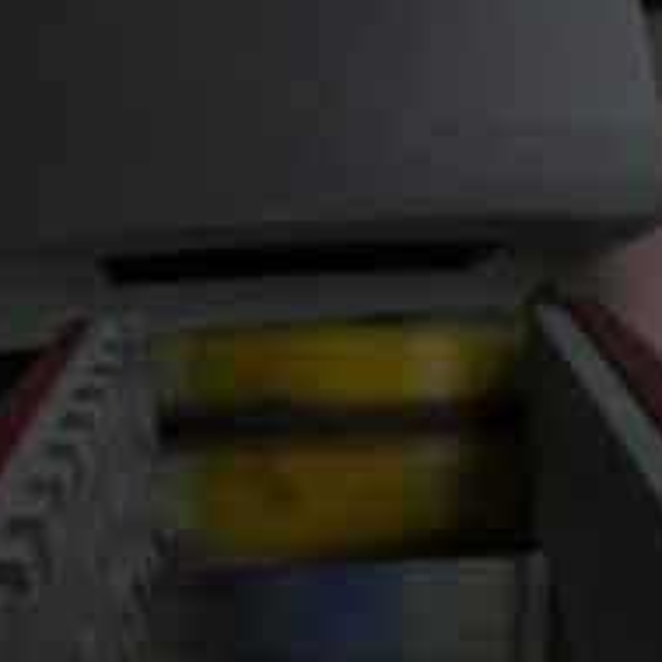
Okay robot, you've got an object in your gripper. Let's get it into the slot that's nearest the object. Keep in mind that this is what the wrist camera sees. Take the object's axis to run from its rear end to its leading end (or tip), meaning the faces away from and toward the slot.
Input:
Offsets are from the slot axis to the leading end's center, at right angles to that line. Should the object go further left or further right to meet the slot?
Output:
left
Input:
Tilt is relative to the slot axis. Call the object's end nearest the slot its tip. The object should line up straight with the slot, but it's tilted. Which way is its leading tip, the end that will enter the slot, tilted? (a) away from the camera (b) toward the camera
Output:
a
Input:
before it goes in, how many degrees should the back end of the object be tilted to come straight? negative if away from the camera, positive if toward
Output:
-4°
